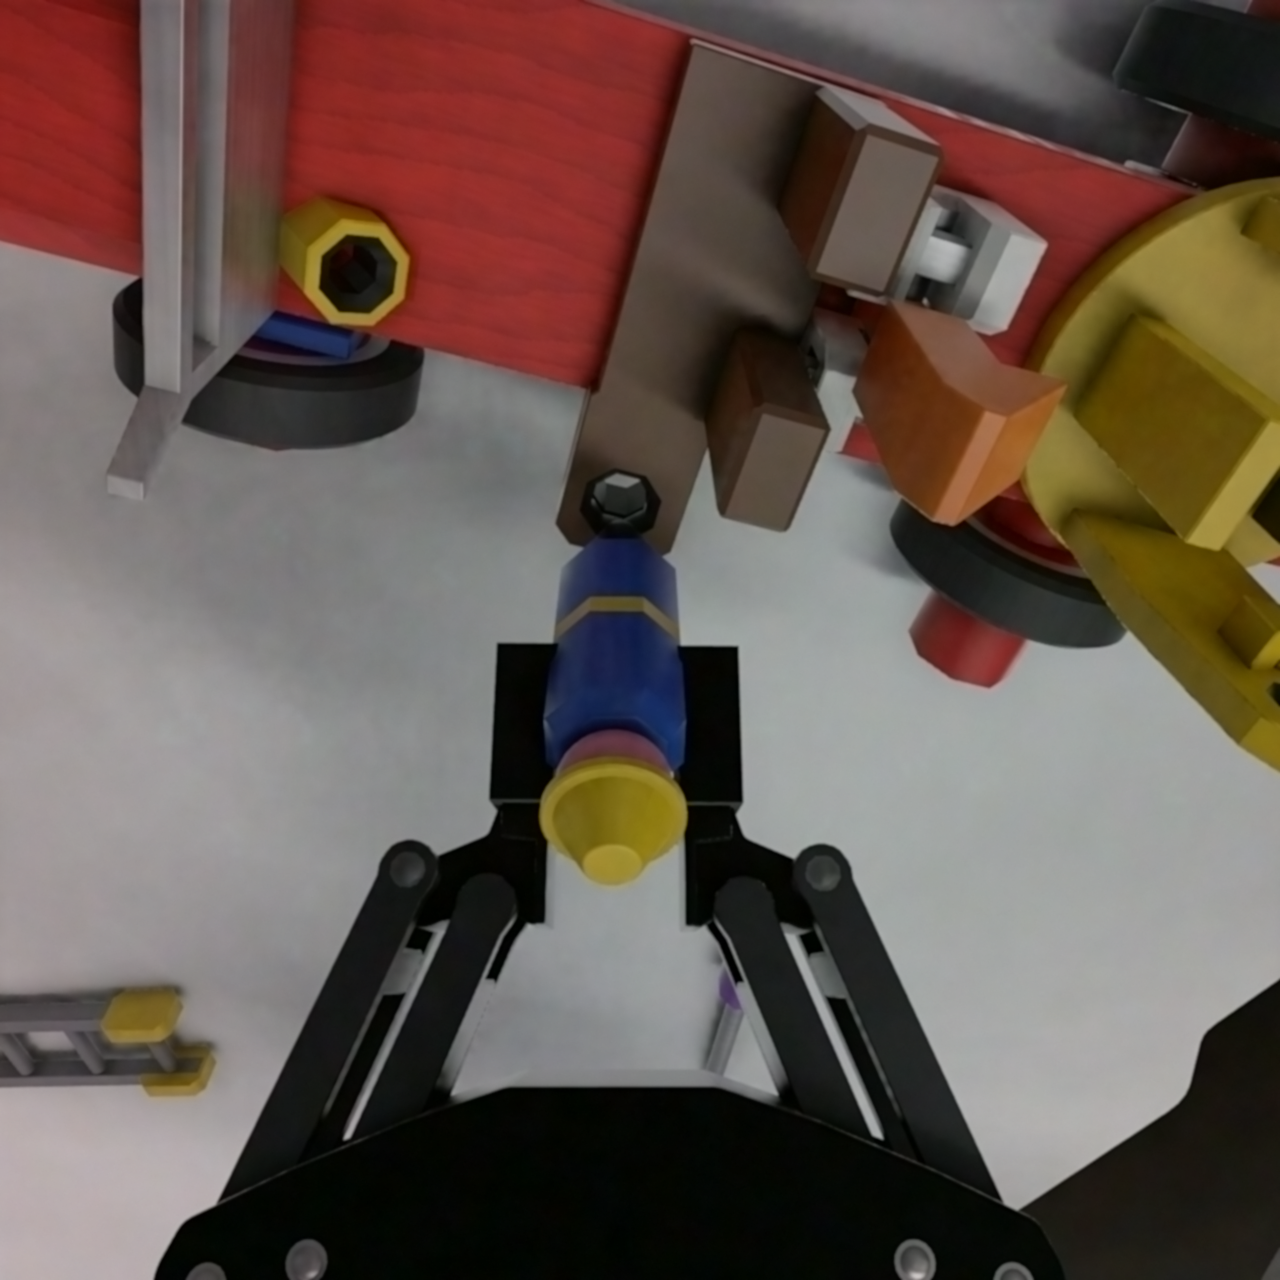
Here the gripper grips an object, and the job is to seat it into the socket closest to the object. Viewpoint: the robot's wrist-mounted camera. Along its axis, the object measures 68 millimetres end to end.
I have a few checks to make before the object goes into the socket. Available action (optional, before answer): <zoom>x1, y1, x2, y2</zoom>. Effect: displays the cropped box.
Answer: <zoom>520, 470, 730, 680</zoom>
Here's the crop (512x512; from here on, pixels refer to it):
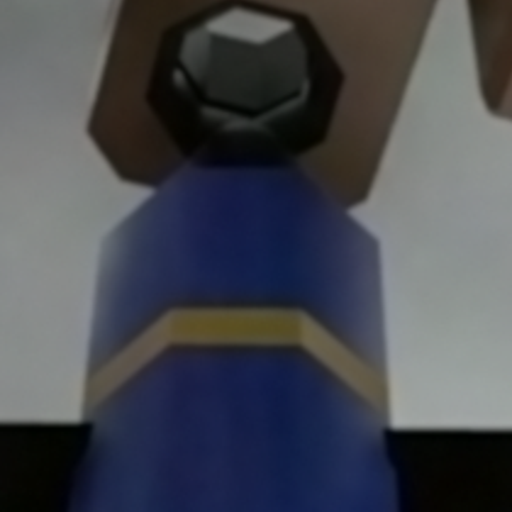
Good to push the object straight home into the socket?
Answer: No. Move the object 3.2 mm closer to the camera. Then push it straight in.
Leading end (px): [243, 151]
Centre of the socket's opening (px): [244, 87]
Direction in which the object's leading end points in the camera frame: [0.00, -0.58, 0.82]
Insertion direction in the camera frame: [0.00, -0.58, 0.82]
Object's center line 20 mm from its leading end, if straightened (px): [238, 324]
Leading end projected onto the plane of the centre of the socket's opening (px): [244, 132]
